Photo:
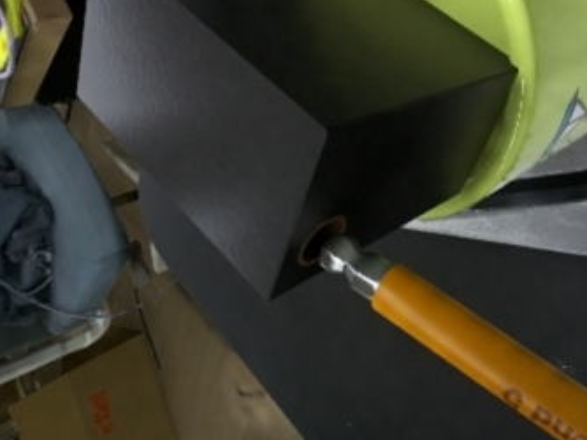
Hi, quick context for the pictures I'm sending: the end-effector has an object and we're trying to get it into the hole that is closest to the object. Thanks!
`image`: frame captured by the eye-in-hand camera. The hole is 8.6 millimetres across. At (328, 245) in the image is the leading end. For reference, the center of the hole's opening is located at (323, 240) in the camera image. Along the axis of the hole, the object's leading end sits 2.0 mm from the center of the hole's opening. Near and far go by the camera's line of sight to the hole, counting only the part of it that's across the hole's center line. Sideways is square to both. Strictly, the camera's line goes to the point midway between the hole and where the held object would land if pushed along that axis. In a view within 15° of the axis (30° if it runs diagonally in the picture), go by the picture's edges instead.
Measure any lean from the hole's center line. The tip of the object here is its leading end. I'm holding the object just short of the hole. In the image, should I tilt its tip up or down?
Up
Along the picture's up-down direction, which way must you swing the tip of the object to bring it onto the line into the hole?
Upward
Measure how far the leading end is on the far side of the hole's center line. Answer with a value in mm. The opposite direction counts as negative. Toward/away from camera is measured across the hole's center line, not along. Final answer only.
-1.6
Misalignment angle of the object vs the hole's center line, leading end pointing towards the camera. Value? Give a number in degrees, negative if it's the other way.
2
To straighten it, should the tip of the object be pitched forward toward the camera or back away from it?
The tip should be pitched back away from the camera.
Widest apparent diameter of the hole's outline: 54 px
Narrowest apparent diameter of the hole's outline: 21 px
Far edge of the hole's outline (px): (330, 247)
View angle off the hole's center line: 67°
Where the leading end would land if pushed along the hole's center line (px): (320, 237)
